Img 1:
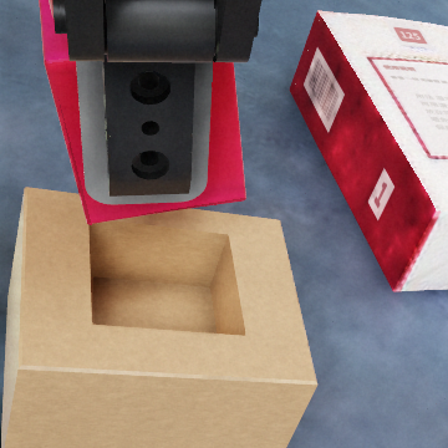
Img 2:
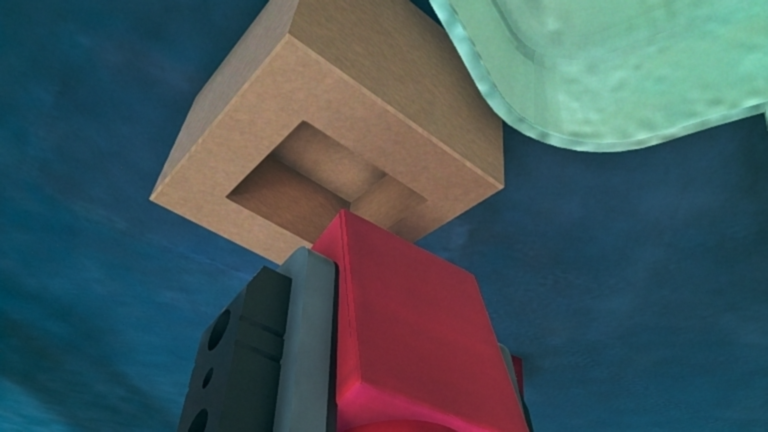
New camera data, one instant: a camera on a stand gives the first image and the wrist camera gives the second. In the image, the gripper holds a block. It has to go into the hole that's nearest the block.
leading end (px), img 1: (158, 164)
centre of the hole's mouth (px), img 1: (166, 275)
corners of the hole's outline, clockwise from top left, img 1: (88, 217), (228, 234), (246, 335), (92, 324)
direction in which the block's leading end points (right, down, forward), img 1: [-0.05, 0.67, 0.74]
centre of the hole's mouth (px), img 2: (324, 198)
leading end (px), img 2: (364, 297)
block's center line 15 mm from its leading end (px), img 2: (371, 356)
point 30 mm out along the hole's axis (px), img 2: (298, 319)
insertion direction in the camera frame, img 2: [0.10, -0.77, 0.63]
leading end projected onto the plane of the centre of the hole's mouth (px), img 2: (376, 209)
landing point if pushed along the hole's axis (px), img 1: (138, 241)
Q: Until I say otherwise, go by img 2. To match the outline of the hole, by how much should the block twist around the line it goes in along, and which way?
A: Clockwise, 3°.
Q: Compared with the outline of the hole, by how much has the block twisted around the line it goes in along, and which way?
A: Anticlockwise, 3°.
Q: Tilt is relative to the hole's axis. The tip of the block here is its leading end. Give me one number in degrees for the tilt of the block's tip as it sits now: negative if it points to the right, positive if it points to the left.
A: +10°
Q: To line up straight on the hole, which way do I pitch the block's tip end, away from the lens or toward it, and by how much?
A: Toward the lens, 17°
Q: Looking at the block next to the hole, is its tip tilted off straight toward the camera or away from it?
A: Its tip is tilted off away from the camera.
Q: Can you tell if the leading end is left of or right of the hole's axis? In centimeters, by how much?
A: 1.2 cm right
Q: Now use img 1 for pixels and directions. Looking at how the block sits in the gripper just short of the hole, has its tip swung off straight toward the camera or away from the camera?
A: Its tip has swung 5° away from the camera.
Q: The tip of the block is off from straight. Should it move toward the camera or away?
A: toward
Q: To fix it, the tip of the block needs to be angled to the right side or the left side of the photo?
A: It needs to be angled to the left side.
